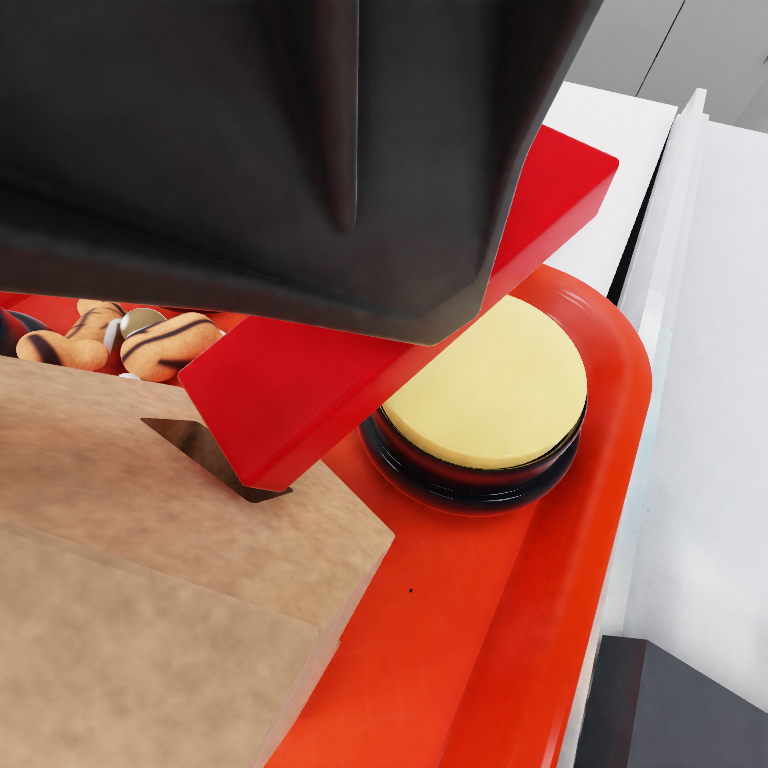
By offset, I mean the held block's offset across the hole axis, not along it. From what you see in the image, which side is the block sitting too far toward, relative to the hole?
The left
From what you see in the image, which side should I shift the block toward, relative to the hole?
The right
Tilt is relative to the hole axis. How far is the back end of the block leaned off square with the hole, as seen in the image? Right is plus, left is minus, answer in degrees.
20°
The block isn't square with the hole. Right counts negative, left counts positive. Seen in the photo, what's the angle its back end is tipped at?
-20°
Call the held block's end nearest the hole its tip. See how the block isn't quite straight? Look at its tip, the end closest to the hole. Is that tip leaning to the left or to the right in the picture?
Left
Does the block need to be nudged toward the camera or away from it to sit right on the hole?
Away from it
